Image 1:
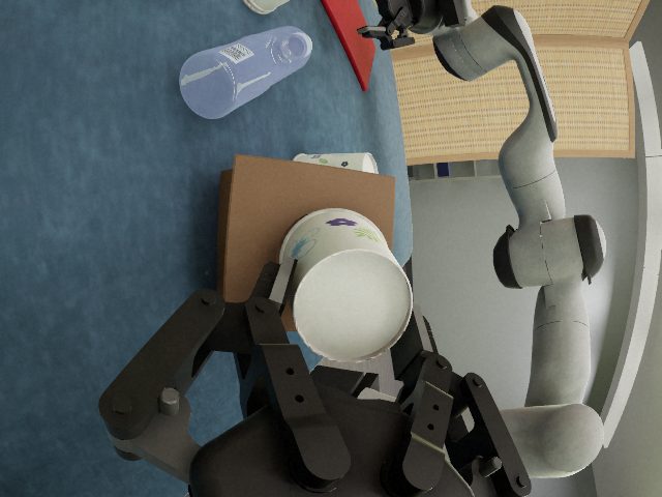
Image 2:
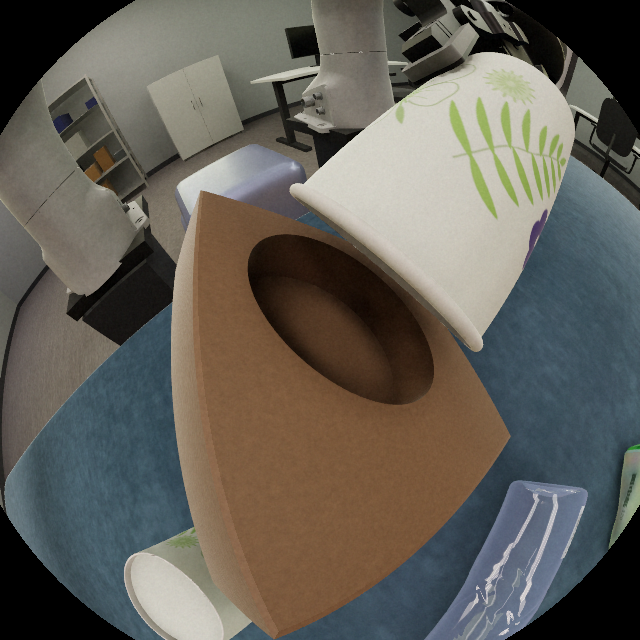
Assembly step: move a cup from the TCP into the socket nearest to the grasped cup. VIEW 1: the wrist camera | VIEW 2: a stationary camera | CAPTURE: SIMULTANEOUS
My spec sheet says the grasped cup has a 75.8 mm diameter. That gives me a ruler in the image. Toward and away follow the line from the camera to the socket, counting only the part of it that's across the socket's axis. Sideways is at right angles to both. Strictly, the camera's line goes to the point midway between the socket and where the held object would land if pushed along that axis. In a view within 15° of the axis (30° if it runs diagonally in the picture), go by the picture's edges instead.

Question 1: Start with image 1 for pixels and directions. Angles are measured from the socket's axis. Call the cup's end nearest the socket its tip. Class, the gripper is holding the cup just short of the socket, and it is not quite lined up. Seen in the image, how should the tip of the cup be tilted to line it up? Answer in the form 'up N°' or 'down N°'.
down 13°
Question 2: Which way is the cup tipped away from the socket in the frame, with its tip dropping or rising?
rising
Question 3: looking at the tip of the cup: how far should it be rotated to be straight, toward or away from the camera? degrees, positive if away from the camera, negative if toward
-12°
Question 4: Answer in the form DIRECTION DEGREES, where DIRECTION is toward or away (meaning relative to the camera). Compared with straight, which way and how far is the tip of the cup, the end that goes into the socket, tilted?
away 12
